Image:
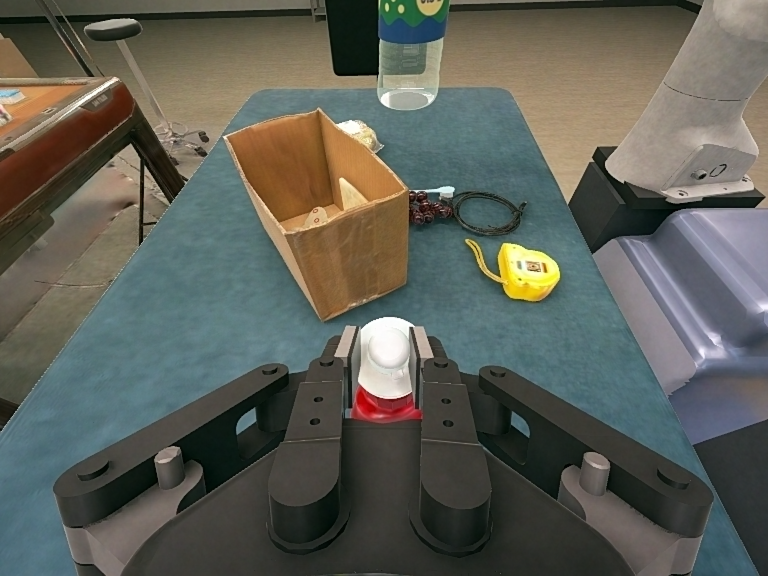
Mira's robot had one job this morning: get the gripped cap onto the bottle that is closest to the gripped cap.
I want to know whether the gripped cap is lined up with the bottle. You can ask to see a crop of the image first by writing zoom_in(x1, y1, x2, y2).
zoom_in(280, 270, 450, 440)
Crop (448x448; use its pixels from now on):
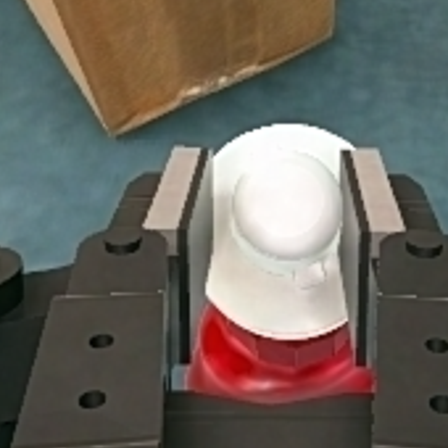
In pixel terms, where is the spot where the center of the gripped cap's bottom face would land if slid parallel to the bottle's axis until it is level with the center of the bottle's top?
[290, 289]
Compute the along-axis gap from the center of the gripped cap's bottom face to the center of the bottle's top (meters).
0.0280
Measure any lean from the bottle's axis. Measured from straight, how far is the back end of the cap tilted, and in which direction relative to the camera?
16°, toward the camera
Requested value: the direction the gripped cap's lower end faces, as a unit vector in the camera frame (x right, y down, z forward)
[0.03, 0.39, 0.92]
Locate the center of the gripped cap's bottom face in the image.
[289, 236]
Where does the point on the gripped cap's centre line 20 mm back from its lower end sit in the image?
[288, 218]
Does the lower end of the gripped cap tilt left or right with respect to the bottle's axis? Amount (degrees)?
0°
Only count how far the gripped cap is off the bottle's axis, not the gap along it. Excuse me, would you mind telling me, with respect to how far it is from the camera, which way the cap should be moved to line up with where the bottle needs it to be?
Farther from the camera
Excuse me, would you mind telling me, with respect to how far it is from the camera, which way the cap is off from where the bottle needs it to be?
Too near the camera
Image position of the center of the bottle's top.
[291, 274]
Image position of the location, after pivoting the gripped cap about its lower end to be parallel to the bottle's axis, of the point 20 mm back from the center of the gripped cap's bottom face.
[288, 190]
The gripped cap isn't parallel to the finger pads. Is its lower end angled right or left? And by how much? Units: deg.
1° right
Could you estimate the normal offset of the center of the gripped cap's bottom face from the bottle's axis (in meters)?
0.0040
